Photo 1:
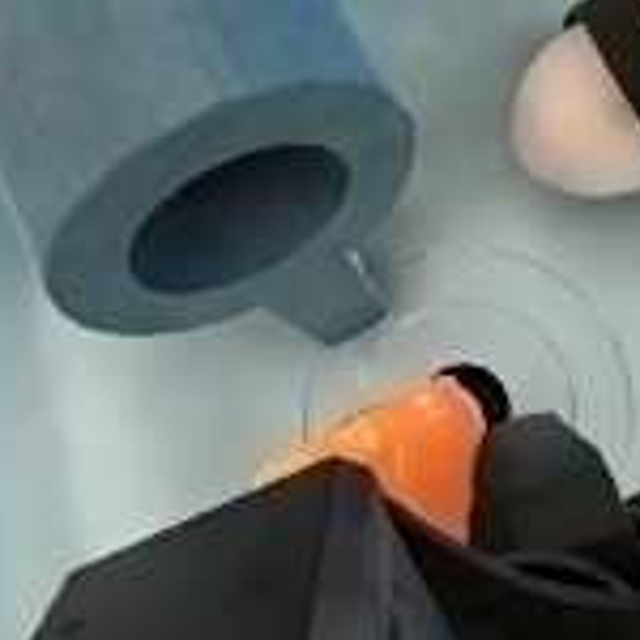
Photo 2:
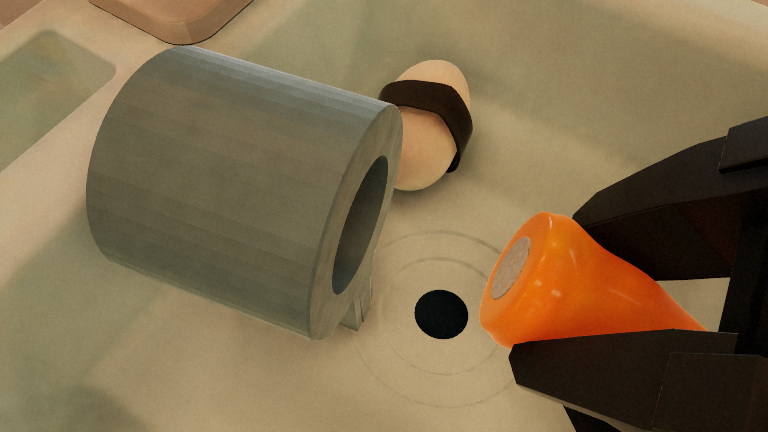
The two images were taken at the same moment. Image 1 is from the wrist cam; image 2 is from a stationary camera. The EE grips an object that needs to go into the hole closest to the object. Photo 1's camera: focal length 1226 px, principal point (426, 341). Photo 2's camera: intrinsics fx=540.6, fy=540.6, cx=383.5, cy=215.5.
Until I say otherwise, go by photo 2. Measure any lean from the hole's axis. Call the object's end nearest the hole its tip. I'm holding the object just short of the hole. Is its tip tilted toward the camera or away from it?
Toward the camera.
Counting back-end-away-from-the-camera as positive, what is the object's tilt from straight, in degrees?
13 degrees
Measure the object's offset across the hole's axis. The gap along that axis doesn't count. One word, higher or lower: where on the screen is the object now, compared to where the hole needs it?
higher
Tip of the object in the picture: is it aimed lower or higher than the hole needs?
higher
